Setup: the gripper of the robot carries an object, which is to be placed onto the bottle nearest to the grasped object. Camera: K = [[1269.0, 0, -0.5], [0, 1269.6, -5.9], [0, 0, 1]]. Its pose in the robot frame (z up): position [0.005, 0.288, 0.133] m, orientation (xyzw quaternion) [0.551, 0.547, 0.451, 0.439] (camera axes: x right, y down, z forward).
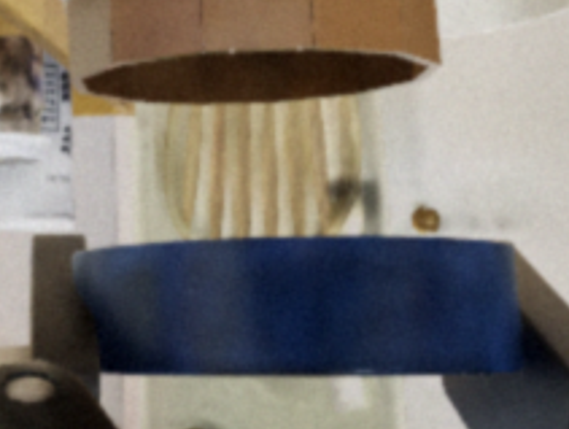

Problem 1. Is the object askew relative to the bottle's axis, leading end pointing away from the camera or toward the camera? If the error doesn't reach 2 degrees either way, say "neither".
away
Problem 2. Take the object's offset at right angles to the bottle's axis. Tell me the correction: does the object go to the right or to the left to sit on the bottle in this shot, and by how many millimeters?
To the left, 3.0 millimeters
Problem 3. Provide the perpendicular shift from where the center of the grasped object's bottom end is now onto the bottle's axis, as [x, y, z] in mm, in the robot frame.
[0.9, -2.9, 0.0]
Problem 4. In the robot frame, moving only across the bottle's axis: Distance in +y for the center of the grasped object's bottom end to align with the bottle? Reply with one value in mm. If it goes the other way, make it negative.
-2.9
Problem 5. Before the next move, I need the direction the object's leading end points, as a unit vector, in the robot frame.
[0.06, 0.01, -1.00]
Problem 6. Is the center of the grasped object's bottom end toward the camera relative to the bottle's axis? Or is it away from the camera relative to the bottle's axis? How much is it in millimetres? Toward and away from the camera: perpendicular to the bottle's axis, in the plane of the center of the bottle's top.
Hard to tell from this view: probably between 2.0 mm toward and 9.0 mm away. A closer look or another angle would help.
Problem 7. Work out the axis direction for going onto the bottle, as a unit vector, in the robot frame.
[0.00, 0.00, -1.00]
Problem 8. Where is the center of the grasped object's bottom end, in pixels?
(285, 252)
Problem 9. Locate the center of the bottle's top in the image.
(249, 82)
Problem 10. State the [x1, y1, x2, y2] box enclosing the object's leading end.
[72, 235, 513, 264]
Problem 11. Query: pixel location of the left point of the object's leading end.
(73, 256)
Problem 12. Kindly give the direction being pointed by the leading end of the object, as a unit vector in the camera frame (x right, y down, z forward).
[-0.01, -0.96, 0.26]
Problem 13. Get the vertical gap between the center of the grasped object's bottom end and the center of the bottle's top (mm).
20.5 mm
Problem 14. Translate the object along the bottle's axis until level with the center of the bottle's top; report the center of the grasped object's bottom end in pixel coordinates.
(274, 81)
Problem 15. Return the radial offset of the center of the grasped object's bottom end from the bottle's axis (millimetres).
3.1 mm
